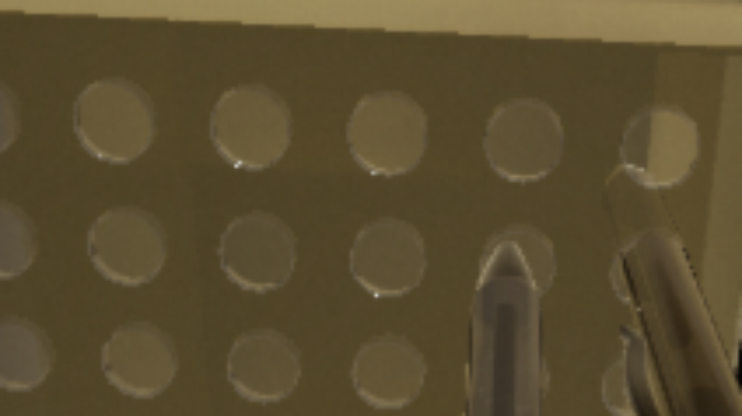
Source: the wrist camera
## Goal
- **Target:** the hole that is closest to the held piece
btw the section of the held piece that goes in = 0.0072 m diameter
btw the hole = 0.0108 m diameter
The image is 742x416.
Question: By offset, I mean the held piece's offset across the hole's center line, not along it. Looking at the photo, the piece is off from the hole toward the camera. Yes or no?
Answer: Yes
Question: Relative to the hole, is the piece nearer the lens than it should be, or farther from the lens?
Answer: Nearer
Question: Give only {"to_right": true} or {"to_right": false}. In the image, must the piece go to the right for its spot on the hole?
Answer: {"to_right": true}
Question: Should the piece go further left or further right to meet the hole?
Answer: right
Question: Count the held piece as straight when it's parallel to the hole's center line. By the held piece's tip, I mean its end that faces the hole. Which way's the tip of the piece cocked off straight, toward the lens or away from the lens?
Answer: Toward
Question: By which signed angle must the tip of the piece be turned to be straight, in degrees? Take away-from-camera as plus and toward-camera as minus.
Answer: +12°
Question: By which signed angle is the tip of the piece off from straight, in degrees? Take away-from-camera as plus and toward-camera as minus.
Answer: -12°
